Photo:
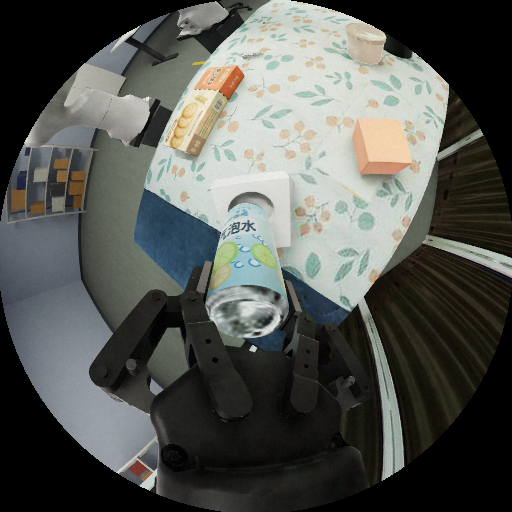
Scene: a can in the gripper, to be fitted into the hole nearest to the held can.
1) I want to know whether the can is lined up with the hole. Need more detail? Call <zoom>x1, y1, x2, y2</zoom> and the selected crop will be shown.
<zoom>110, 130, 370, 390</zoom>
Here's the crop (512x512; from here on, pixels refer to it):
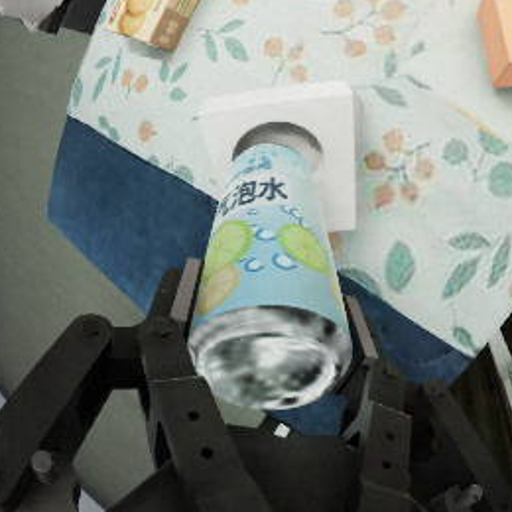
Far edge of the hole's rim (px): (277, 201)
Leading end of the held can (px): (269, 179)
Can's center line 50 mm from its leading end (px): (269, 218)

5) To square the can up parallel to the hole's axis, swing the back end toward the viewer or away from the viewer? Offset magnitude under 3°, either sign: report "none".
Away

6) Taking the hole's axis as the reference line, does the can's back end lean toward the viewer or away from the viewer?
Toward
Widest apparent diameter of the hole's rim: 94 px
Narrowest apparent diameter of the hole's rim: 80 px

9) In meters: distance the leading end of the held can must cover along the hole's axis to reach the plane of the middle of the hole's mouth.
Can't tell exactly at this size: roughly 0.0010 to 0.0250 m. A closer look would help.
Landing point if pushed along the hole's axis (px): (269, 174)
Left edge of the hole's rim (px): (231, 163)

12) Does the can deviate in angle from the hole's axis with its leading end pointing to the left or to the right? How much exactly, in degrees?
Left, 1°
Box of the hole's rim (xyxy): [231, 121, 324, 201]
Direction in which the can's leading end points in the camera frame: [-0.04, -0.59, 0.81]
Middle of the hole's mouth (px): (278, 164)

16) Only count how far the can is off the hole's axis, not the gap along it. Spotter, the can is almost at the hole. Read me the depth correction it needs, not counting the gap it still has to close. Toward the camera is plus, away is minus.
+8.0 mm
